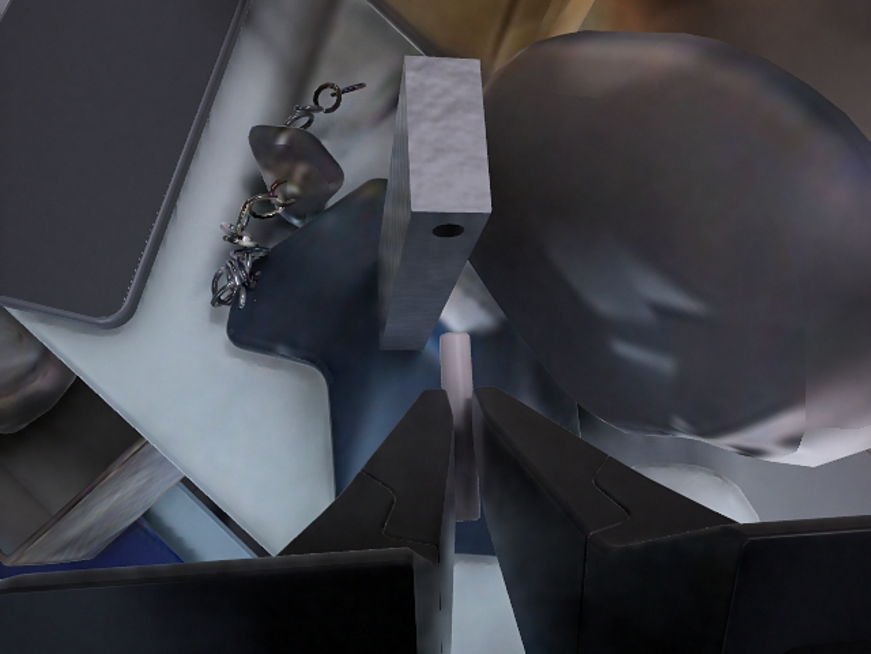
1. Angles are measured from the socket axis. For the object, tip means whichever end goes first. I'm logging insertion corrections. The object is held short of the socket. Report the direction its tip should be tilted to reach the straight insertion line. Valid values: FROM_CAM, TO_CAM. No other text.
FROM_CAM

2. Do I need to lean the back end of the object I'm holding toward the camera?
Yes.

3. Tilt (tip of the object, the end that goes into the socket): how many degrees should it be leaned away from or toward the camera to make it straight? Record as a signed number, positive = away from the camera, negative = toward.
4°

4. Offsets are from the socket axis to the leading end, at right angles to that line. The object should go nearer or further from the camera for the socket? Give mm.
Nearer, 1.7 mm.

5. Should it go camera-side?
Yes.
